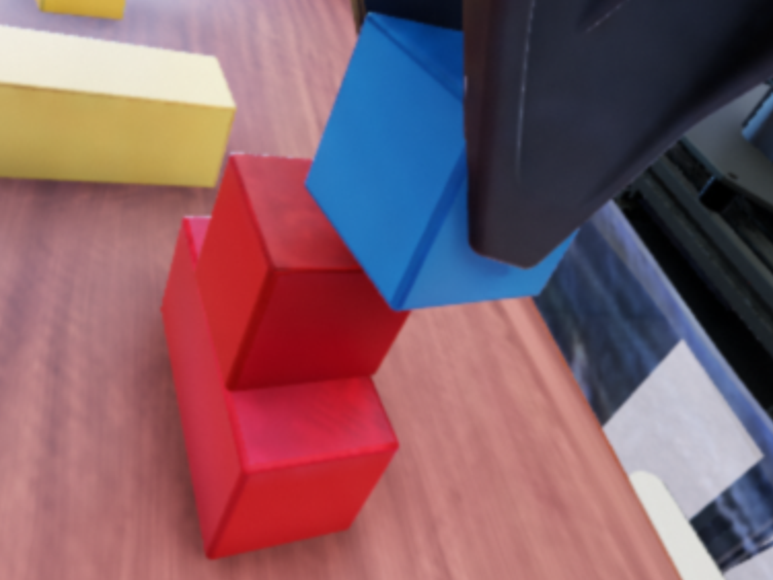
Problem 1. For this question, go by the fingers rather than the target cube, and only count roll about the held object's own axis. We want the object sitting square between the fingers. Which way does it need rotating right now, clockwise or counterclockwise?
It needs rotating clockwise, by 6°.
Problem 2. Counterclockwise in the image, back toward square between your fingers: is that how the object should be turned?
No
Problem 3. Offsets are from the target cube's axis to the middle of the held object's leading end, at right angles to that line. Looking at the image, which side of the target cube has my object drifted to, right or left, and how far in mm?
Right, 14.9 mm
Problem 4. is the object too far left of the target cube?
no
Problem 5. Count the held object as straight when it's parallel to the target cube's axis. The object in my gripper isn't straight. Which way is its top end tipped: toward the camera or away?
Away from the camera.
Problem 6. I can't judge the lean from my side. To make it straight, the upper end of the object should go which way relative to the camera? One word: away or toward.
toward
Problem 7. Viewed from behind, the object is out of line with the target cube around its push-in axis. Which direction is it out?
Counterclockwise
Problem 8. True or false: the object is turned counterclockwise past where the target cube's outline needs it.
True
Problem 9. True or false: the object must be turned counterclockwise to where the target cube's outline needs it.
False
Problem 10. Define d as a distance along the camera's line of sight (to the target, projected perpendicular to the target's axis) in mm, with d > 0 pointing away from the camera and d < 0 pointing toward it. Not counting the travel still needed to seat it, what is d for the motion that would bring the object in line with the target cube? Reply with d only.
7.6
